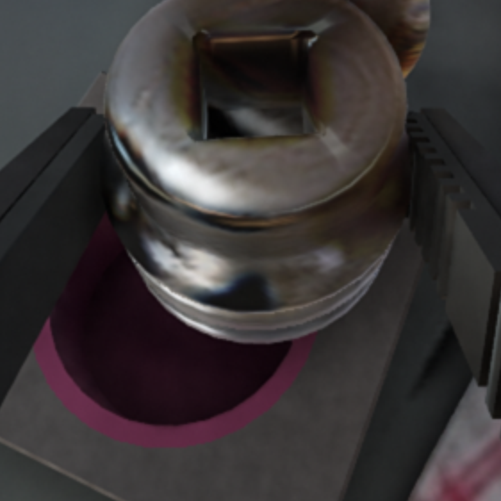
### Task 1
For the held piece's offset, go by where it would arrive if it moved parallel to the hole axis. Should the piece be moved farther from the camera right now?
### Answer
No

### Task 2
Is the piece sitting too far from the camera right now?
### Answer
Yes

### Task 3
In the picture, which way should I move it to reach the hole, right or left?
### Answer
left

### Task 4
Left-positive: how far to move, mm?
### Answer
16.7 mm
